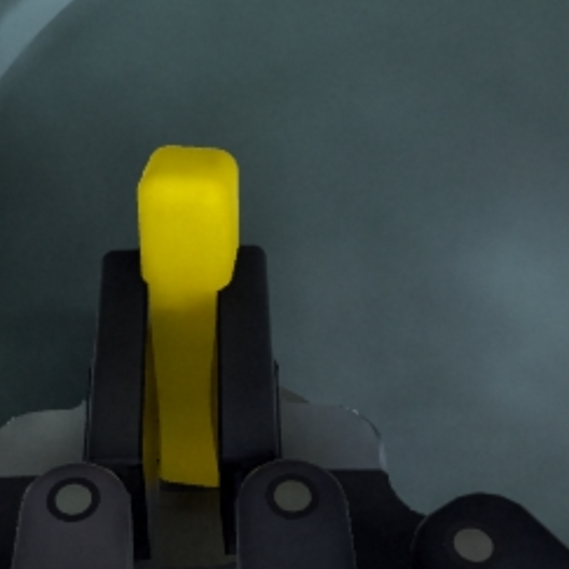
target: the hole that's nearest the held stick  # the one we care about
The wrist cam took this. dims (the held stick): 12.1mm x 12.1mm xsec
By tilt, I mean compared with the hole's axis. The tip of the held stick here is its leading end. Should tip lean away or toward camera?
toward
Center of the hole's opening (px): (195, 460)

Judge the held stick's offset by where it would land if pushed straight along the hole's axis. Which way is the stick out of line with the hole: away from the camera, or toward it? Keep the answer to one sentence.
It is out of line toward the camera.

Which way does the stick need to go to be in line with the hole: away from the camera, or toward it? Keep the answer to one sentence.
It needs to go away from the camera.

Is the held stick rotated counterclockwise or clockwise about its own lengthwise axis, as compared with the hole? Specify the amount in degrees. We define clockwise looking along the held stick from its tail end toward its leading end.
Clockwise, 8.6 deg
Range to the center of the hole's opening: 19.0 cm
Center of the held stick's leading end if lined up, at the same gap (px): (194, 447)
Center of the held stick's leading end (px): (196, 463)

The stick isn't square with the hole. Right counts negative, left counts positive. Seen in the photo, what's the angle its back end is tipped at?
-3.2°

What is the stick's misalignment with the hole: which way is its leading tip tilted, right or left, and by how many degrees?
Left, 3.2 degrees
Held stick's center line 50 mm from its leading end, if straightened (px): (164, 165)

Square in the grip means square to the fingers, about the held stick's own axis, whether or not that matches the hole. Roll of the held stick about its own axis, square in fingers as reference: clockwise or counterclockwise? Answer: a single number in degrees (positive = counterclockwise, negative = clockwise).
-10.0
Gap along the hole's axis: 0.24 cm
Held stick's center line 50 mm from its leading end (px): (188, 180)
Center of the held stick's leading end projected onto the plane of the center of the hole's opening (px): (197, 476)

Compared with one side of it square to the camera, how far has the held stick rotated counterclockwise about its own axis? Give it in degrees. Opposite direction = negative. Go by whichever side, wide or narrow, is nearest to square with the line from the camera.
-11.2
